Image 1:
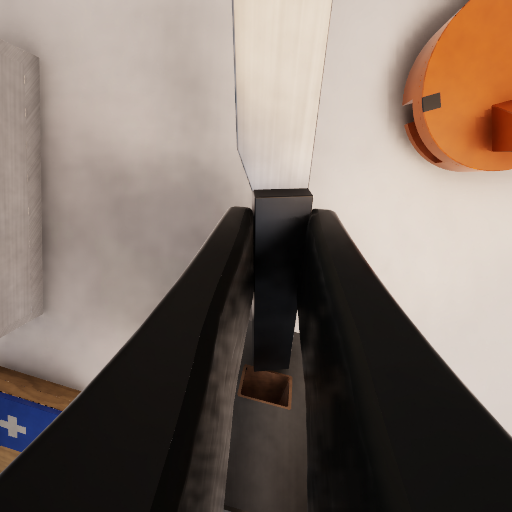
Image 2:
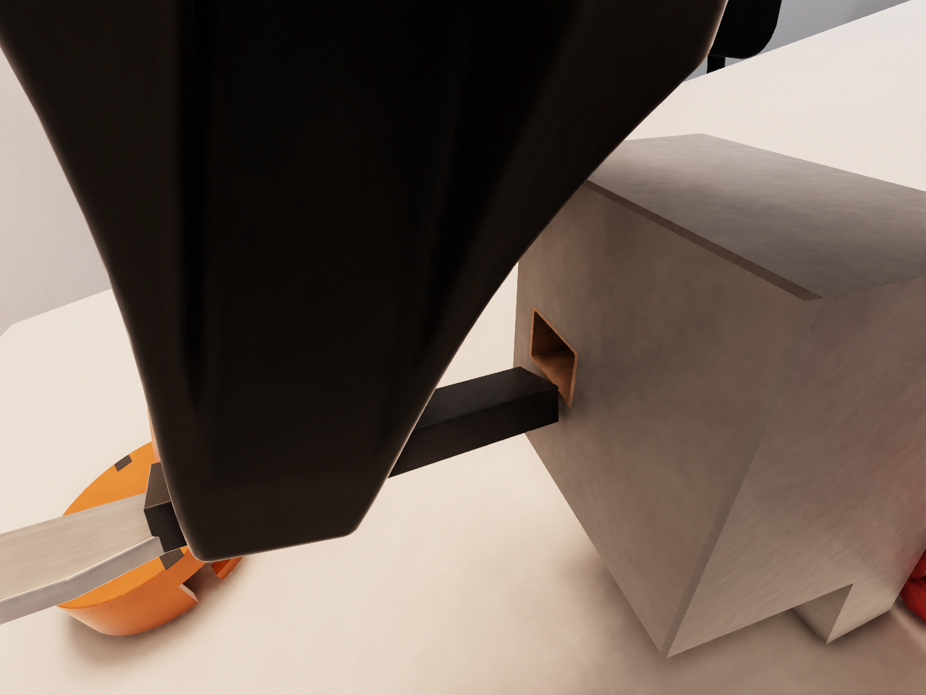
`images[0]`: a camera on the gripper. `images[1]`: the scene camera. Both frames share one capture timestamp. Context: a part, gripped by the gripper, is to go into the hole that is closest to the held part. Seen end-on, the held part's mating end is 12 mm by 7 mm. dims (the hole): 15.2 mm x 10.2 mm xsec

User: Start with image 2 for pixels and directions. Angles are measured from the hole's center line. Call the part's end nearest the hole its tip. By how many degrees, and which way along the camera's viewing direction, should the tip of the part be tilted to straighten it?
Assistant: 10° toward the camera
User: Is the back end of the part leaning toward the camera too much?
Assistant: Yes
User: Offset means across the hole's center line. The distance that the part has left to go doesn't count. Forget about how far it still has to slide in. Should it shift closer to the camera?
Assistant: Yes
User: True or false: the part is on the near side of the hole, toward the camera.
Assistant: False
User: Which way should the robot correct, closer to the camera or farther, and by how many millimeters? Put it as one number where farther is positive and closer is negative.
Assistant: -5.2 mm
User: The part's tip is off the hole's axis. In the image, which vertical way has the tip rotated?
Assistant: Up
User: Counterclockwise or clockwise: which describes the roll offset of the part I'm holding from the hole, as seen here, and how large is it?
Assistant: Counterclockwise, 15°.
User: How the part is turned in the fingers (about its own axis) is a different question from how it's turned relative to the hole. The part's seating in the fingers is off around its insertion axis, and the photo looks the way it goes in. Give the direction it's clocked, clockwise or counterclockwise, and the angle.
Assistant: counterclockwise, 10°
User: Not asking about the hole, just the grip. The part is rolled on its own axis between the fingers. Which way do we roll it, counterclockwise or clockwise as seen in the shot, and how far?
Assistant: Clockwise, 10°
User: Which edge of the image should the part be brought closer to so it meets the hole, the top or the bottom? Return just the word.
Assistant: top
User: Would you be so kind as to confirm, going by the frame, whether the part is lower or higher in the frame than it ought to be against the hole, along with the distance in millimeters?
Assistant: Lower, 6.1 mm
